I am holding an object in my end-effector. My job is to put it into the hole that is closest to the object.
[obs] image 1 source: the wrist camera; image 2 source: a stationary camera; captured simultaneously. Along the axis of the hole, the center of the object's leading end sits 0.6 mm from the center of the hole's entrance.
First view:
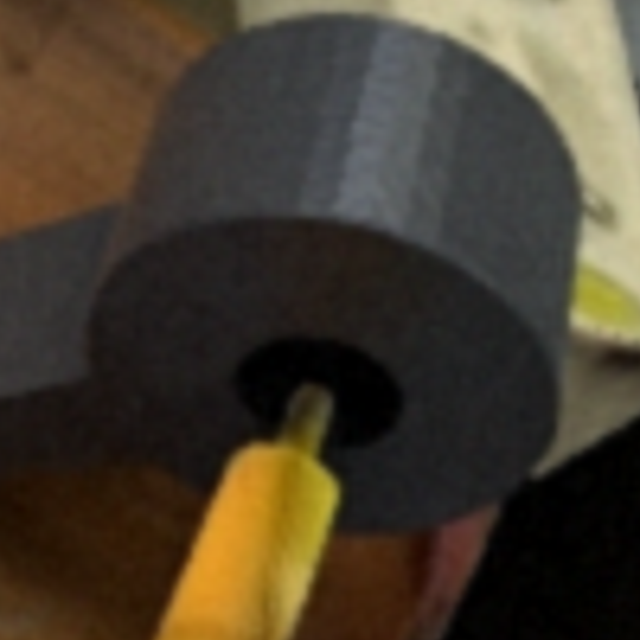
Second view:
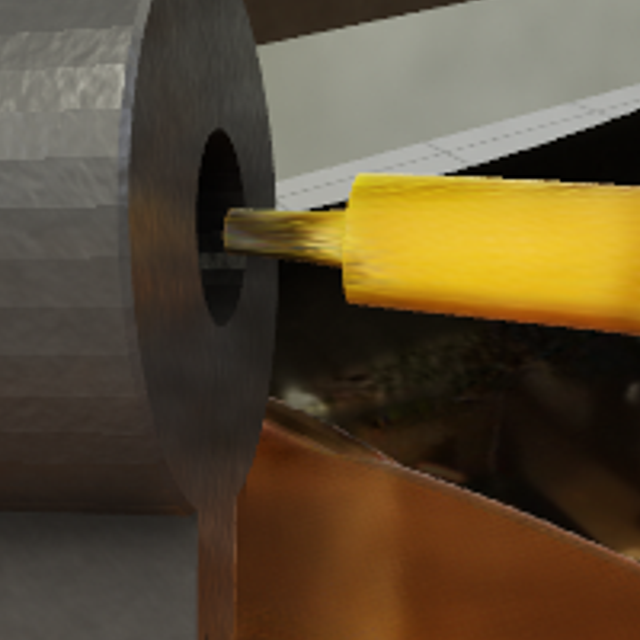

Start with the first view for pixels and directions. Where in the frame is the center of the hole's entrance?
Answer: (318, 395)
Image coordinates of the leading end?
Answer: (314, 399)
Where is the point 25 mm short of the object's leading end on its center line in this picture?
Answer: (243, 595)
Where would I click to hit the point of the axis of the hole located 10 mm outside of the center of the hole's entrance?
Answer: (301, 472)
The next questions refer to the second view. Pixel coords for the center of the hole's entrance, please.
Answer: (223, 229)
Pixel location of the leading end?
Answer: (230, 231)
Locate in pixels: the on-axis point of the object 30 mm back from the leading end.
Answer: (589, 253)
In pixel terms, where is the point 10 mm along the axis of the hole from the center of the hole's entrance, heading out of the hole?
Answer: (337, 226)
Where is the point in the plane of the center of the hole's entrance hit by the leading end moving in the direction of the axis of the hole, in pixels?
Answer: (223, 231)
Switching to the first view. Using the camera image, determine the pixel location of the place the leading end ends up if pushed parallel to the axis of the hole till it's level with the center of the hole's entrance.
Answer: (315, 394)
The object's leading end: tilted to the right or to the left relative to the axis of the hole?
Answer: Right
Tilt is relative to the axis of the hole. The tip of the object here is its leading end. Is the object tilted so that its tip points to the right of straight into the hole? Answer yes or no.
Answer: yes
